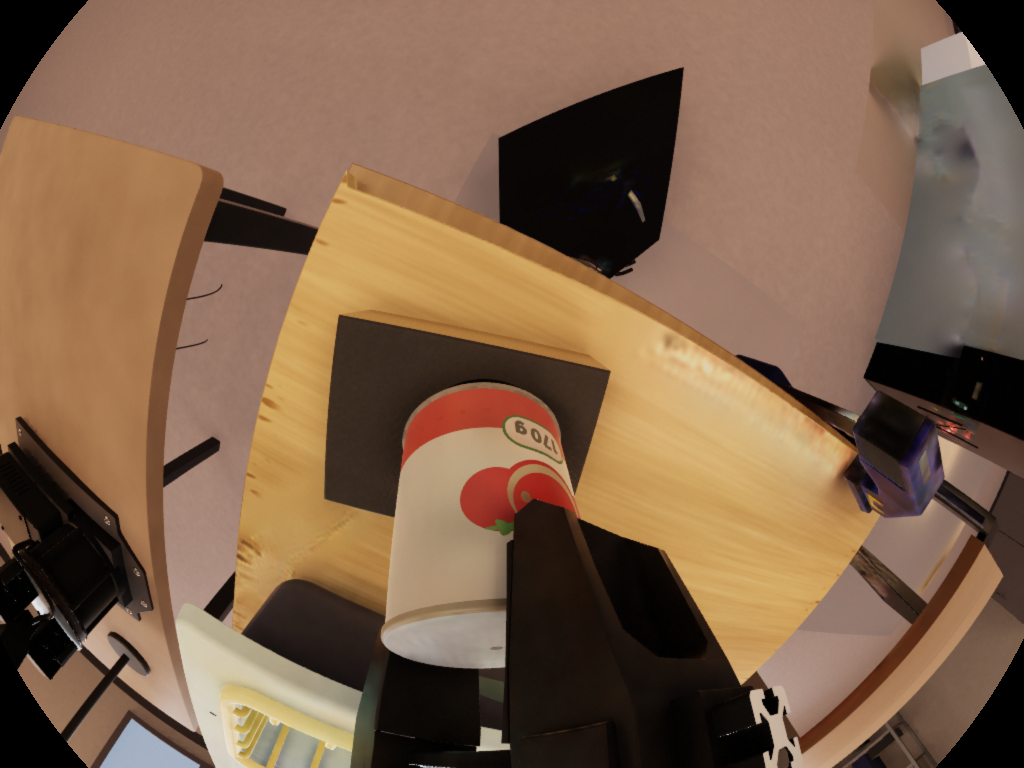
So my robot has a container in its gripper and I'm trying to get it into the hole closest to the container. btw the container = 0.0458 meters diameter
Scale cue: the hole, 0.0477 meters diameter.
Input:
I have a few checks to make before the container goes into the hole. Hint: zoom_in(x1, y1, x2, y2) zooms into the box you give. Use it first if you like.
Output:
zoom_in(220, 270, 700, 750)
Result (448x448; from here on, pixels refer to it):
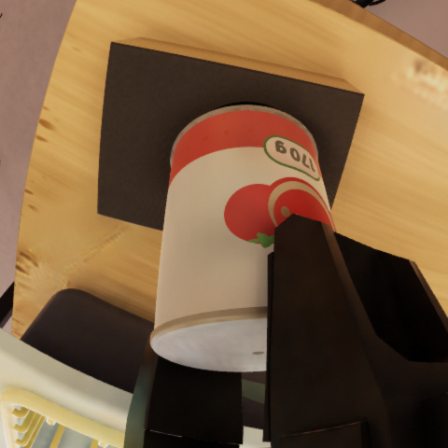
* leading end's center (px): (244, 162)
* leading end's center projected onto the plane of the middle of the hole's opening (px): (246, 148)

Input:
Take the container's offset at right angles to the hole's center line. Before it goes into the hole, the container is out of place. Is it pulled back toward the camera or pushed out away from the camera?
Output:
Pulled back

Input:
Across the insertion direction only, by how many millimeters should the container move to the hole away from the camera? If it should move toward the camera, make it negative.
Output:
+7.2 mm
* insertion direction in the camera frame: [-0.03, -0.23, 0.97]
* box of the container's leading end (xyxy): [171, 103, 316, 207]
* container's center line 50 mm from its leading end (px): (254, 317)
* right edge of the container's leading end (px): (315, 164)
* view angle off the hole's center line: 23°
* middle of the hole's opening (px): (247, 168)
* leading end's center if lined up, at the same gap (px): (245, 183)

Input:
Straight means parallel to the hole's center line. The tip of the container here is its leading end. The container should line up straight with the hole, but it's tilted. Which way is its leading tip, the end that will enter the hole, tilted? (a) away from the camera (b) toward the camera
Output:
b
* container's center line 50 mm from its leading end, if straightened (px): (232, 261)
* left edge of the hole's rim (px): (180, 159)
